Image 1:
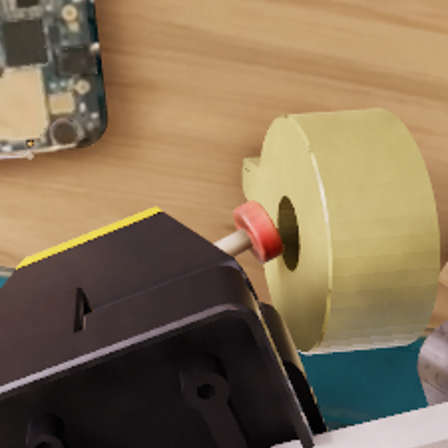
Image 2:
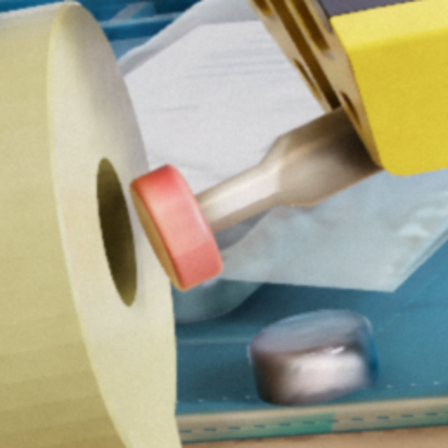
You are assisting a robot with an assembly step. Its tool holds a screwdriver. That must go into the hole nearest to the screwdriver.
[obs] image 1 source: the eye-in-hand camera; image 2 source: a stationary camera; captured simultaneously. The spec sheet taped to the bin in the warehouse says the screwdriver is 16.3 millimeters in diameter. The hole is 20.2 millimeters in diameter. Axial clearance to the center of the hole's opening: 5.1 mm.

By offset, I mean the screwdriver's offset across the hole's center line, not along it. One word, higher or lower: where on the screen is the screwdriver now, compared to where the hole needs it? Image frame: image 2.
lower
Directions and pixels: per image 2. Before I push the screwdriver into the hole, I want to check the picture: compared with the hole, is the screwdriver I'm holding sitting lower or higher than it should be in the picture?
lower
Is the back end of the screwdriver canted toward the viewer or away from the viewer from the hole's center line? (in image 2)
Away
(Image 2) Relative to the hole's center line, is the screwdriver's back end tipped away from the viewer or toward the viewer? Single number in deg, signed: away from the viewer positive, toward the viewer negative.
18
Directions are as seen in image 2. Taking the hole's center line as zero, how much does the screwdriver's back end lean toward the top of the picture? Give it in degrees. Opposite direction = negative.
15
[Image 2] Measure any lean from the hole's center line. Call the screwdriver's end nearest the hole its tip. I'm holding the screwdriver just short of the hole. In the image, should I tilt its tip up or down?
Up
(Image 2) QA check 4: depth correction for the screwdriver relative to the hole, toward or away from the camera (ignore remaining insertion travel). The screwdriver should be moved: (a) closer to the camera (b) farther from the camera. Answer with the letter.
b
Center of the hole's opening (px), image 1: (288, 233)
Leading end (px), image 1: (268, 226)
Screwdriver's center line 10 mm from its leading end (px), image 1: (236, 243)
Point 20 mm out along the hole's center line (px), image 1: (214, 239)
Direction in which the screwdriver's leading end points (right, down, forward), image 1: [0.88, -0.46, 0.09]
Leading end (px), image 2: (153, 237)
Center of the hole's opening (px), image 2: (117, 232)
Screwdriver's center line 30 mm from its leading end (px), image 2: (354, 142)
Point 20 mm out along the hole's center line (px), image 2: (262, 206)
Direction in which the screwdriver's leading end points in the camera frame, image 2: [-0.89, 0.42, -0.15]
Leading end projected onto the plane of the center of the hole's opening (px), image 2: (116, 244)
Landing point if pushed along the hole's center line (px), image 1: (287, 224)
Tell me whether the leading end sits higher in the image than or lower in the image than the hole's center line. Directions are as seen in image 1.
Higher
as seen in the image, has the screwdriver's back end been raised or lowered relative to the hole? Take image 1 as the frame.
it's been lowered.
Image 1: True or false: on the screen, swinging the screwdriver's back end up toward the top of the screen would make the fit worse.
False
